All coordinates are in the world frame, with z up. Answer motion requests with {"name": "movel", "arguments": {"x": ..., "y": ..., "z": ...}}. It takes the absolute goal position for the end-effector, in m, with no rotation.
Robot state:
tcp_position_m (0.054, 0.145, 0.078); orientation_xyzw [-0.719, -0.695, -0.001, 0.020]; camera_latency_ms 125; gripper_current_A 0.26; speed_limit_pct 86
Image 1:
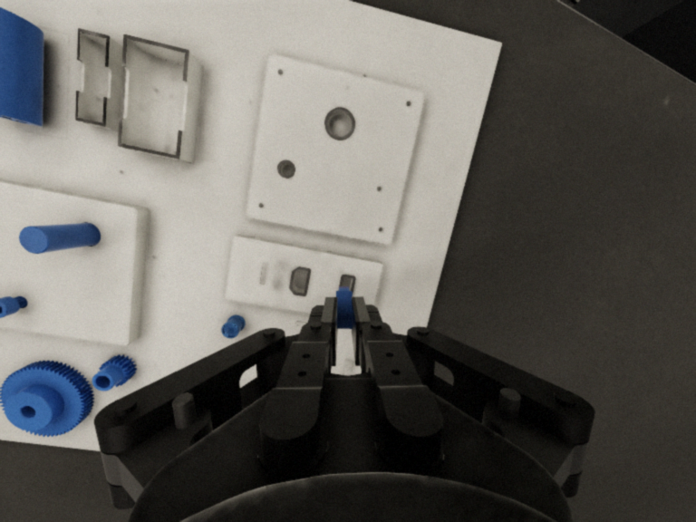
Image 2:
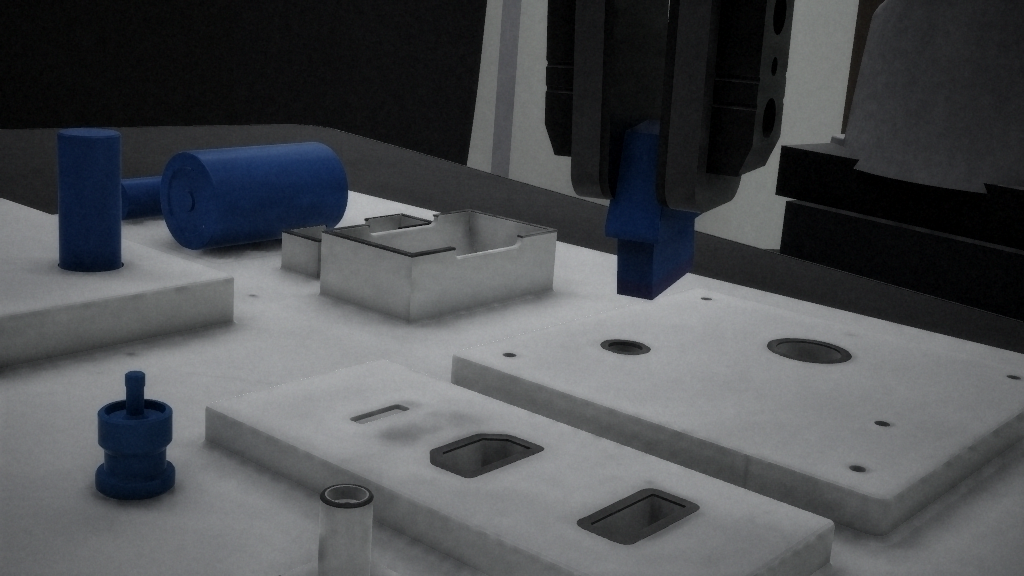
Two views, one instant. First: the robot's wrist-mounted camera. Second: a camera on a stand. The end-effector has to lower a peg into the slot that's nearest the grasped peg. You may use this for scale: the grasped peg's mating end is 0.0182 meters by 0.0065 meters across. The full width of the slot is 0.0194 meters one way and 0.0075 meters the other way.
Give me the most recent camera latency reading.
125 ms
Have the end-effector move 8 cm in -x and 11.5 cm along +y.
{"name": "movel", "arguments": {"x": -0.026, "y": 0.260, "z": 0.078}}
